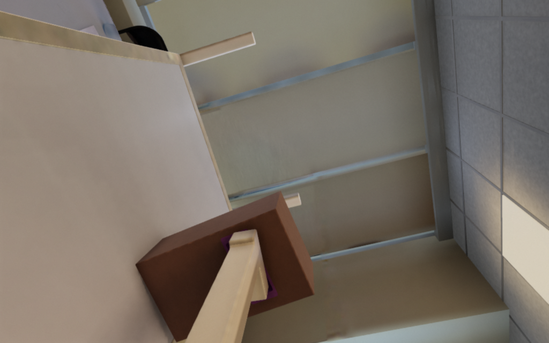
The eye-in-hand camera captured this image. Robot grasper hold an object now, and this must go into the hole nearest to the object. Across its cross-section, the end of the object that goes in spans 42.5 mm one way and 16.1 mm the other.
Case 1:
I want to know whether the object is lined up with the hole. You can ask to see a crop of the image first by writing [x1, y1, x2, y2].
[180, 153, 370, 343]
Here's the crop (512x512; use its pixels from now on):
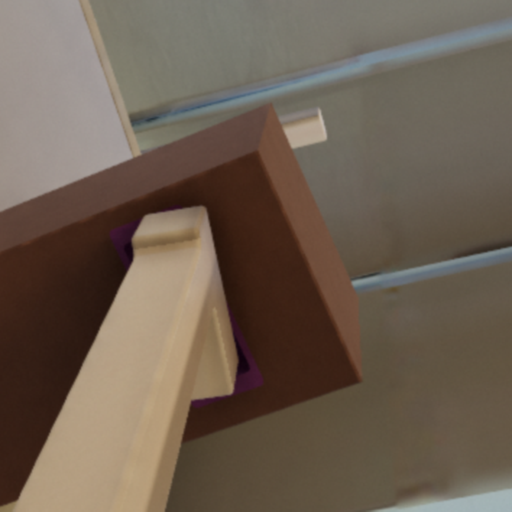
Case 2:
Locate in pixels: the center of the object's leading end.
[191, 288]
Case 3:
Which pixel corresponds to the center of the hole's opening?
[187, 308]
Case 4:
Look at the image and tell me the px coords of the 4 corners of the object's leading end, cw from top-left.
[142, 213], [206, 203], [239, 360], [178, 369]
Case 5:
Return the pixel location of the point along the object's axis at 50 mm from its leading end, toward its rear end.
[157, 402]
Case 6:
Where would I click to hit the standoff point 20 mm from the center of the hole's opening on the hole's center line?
[173, 349]
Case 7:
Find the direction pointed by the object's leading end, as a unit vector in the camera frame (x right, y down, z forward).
[0.07, -0.19, 0.98]
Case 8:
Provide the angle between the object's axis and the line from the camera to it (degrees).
26.8°
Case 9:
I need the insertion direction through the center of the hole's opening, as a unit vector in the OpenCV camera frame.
[0.09, -0.19, 0.98]
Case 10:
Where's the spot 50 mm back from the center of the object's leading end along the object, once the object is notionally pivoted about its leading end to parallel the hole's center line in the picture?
[151, 403]
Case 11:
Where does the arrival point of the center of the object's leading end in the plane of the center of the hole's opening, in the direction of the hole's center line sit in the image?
[192, 285]
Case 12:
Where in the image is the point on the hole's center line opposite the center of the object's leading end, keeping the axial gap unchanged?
[186, 311]
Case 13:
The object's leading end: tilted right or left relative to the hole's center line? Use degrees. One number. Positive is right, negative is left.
-1.1
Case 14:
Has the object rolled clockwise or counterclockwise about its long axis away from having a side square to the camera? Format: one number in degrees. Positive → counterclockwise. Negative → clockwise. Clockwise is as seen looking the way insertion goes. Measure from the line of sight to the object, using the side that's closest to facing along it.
27.4
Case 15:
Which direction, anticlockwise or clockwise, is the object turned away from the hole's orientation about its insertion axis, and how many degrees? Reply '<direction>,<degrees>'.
clockwise,12.7
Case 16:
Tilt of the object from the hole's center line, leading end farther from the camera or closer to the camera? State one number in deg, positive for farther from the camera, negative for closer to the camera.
0.6
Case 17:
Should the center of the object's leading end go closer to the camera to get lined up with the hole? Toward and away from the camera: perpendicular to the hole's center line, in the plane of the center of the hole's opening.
No
